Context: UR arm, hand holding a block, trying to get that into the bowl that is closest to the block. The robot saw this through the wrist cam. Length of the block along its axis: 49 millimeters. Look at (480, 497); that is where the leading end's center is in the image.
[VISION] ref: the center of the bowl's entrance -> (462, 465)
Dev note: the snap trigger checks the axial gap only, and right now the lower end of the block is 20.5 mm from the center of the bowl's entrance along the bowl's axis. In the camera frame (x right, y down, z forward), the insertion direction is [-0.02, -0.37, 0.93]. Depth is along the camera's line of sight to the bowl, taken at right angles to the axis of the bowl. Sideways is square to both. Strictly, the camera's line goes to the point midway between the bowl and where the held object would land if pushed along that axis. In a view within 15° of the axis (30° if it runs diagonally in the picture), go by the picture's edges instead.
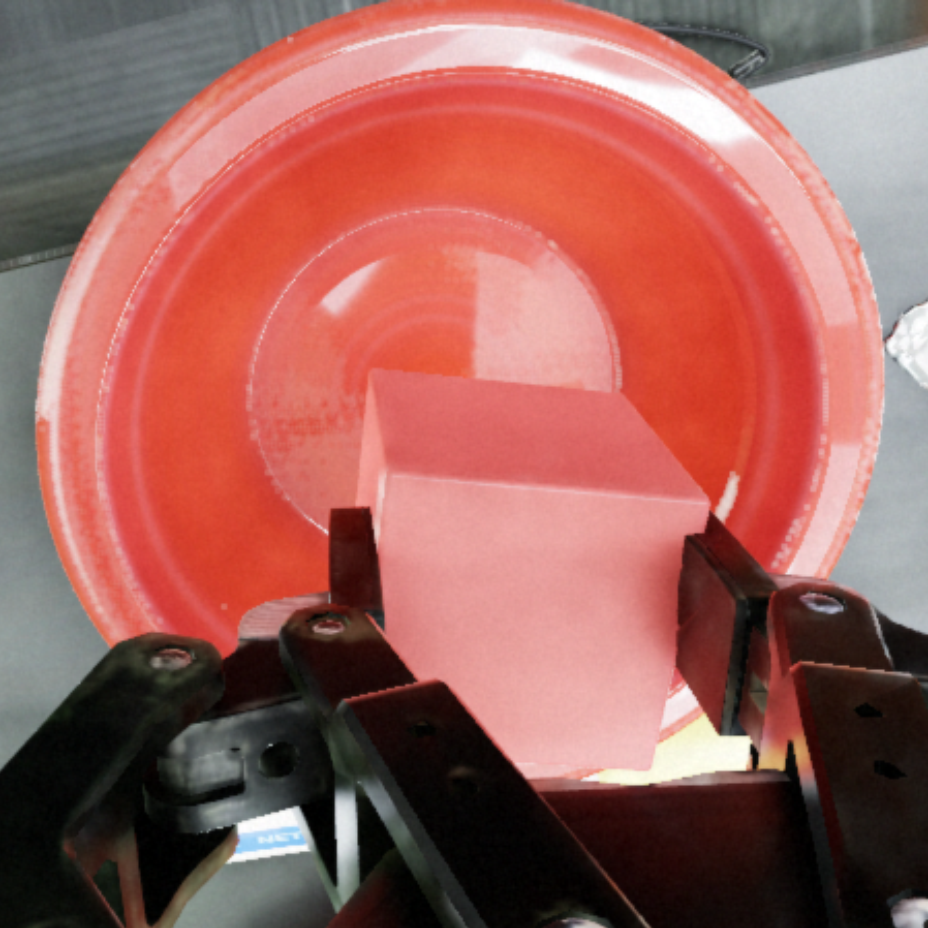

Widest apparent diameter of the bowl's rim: 729 px
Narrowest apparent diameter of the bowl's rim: 673 px
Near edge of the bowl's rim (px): (314, 116)
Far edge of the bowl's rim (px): (578, 741)
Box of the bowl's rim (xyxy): [101, 82, 823, 761]
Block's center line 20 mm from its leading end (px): (498, 541)
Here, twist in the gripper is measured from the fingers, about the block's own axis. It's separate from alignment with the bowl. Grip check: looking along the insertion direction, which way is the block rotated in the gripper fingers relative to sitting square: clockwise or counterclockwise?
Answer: Clockwise
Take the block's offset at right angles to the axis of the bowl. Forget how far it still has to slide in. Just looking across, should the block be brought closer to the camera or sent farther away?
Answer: farther away
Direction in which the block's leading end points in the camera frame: [-0.01, -0.38, 0.93]
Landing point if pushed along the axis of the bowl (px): (464, 461)
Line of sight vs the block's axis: 24°
